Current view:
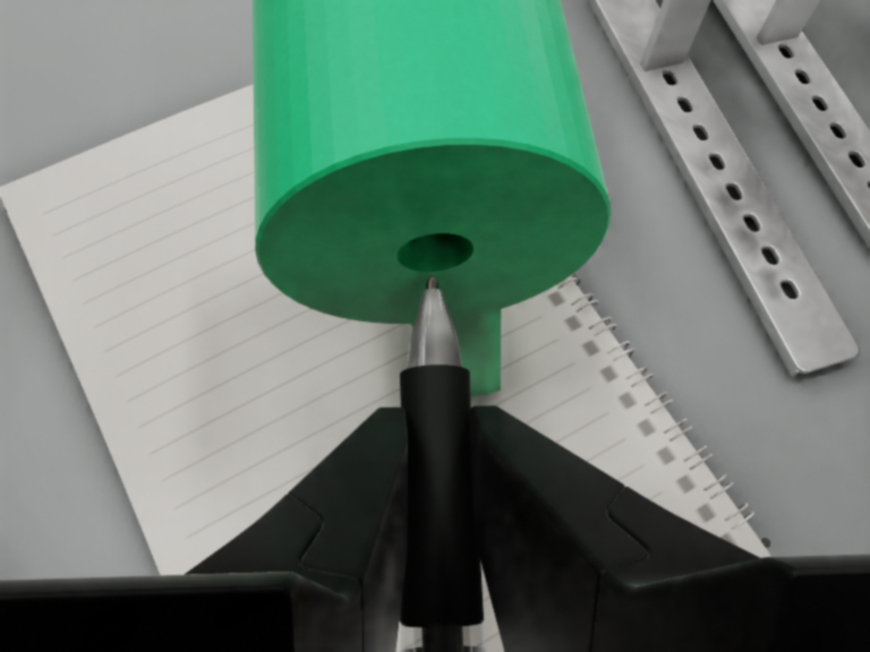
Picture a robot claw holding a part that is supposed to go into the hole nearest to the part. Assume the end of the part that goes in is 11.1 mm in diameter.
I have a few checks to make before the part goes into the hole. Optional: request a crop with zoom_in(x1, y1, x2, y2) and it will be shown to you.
zoom_in(330, 190, 640, 500)
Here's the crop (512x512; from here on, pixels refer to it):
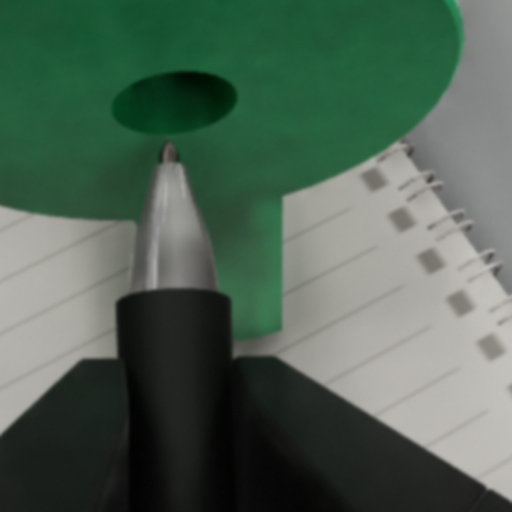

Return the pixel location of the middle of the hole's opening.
[174, 104]

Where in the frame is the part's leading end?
[168, 140]

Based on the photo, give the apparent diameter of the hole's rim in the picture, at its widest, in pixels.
127

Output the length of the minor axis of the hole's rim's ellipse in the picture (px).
62

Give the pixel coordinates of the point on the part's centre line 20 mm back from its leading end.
[174, 336]

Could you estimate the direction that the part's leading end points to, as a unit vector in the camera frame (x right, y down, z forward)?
[-0.03, -0.95, 0.31]

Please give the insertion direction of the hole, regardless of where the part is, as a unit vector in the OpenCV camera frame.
[-0.11, -0.91, 0.39]

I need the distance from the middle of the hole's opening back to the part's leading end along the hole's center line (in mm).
1.1

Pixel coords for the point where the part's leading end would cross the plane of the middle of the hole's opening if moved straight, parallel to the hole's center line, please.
[167, 131]

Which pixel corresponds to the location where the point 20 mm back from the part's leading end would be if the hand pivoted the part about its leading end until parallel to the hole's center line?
[191, 329]

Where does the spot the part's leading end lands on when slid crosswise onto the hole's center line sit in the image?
[175, 114]

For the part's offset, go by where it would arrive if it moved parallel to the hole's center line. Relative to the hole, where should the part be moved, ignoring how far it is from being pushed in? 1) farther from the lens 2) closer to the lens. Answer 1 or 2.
2

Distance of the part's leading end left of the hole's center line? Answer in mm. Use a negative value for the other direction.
1.0

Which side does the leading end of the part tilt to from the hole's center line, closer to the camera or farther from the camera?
Closer

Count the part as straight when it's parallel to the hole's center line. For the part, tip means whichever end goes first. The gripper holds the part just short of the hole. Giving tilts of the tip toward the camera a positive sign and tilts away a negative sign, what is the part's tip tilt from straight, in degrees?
+4.7°

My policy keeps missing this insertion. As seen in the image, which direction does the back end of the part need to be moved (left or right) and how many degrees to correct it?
Right, 4.9 degrees

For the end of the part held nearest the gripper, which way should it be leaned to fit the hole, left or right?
right
